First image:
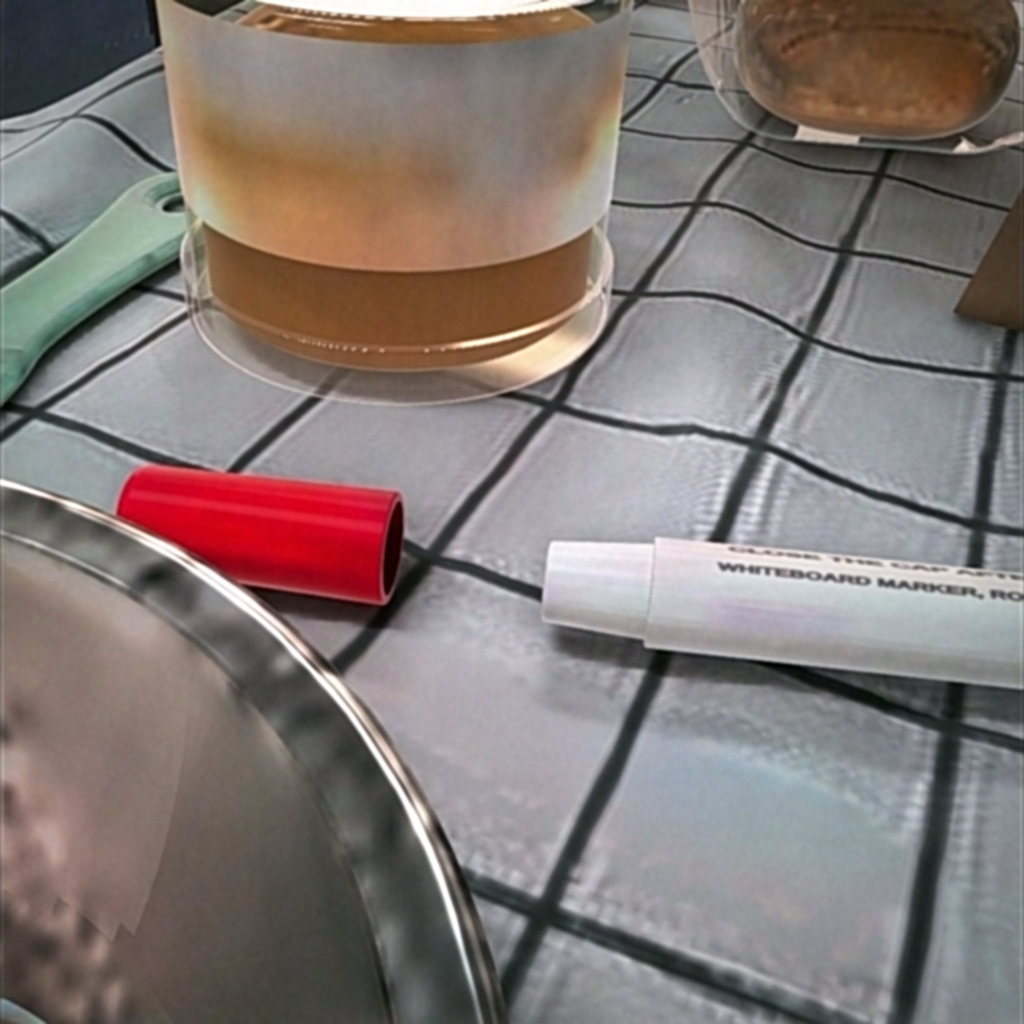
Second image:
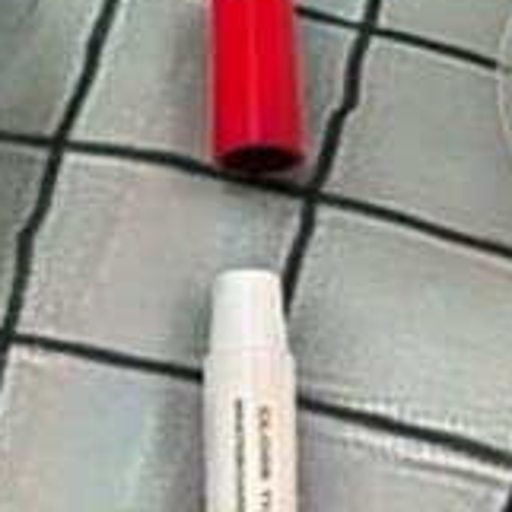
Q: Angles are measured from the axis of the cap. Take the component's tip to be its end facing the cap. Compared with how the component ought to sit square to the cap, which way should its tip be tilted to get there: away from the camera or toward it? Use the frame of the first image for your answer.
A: Toward it

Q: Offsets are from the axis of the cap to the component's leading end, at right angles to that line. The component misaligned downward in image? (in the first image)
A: Yes

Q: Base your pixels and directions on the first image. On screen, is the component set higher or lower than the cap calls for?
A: lower

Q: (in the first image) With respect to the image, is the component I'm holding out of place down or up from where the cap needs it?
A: down

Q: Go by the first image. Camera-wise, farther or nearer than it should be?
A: Nearer

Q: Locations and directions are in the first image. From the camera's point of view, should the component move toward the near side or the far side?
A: Toward the far side.
